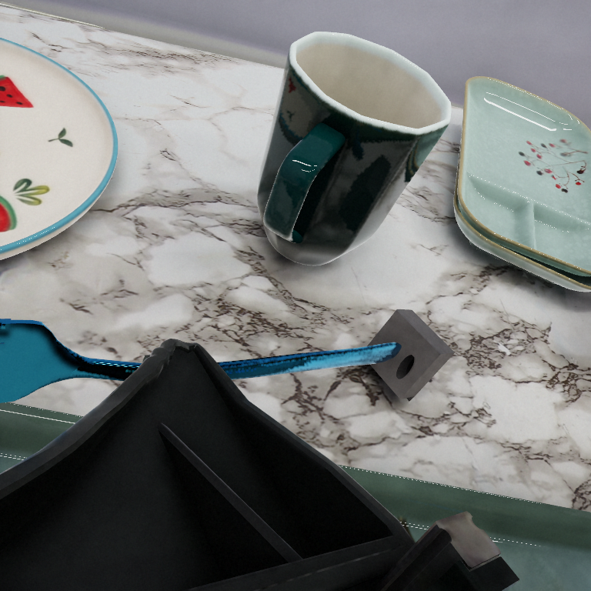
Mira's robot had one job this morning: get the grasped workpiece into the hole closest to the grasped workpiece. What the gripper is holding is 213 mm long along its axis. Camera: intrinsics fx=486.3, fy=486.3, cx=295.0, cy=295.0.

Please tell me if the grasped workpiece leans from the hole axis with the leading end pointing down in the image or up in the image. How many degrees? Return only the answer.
Up, 0.6°
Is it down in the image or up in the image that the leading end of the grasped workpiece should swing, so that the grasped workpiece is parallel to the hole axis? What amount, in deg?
Down, 0.6°
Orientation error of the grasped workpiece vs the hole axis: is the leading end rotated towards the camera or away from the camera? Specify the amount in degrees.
Away, 0.3°
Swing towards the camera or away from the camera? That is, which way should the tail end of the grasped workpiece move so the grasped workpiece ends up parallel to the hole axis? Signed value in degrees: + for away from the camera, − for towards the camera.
0.3
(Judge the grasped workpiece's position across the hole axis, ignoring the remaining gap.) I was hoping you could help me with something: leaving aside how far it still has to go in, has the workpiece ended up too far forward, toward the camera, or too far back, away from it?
forward
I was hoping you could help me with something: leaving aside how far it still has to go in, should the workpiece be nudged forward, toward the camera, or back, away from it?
back
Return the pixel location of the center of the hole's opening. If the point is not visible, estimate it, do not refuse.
[405, 367]
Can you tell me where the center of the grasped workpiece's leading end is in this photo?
[398, 350]
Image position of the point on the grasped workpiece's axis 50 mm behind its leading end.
[338, 357]
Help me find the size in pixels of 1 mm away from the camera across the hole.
1.8
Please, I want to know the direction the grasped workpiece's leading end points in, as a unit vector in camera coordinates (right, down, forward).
[0.64, 0.03, 0.76]
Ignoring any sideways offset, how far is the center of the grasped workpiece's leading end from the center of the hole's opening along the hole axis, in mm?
15.0 mm
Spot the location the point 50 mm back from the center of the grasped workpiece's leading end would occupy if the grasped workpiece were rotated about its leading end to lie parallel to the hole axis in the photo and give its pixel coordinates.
[337, 356]
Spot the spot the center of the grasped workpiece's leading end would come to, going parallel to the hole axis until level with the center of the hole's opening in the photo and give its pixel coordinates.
[412, 349]
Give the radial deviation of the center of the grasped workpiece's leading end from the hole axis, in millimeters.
9.9 mm
